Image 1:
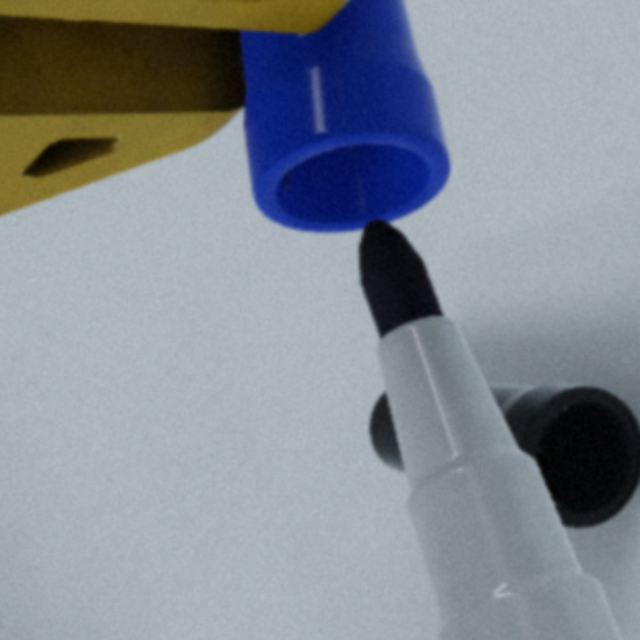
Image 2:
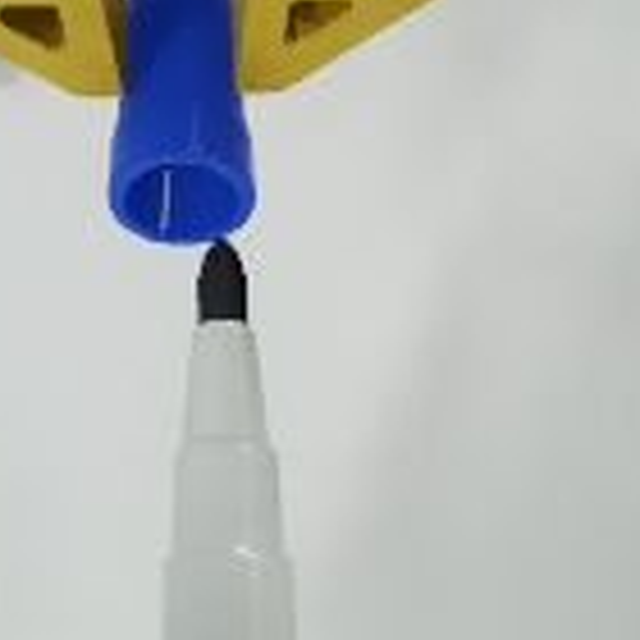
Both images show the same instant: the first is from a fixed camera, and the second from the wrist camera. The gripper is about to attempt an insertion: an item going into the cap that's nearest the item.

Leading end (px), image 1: x=373, y=222
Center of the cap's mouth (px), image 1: x=353, y=185
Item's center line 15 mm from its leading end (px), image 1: x=446, y=418
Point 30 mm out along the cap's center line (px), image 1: x=424, y=576
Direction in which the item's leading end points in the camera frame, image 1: [-0.34, -0.88, 0.34]
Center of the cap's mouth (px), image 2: x=182, y=203
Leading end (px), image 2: x=221, y=239
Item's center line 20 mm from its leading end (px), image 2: x=225, y=456
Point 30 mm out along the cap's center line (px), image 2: x=182, y=502
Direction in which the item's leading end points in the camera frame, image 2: [-0.02, -0.98, 0.19]
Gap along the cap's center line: 0.005 m
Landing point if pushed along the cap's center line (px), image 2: x=220, y=191
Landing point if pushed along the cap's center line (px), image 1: x=361, y=156

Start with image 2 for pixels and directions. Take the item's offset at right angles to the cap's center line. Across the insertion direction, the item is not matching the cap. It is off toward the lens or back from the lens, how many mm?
Toward the lens, 2 mm.

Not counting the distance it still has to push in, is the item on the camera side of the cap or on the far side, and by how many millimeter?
On the camera side, 2 mm.

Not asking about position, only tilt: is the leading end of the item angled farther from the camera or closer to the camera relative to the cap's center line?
Closer

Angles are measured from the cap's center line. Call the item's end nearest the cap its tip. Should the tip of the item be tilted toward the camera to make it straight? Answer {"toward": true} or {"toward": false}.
{"toward": false}

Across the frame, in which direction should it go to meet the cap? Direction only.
left

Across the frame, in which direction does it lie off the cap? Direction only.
right

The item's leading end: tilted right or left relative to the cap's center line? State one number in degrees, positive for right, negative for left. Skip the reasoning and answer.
0
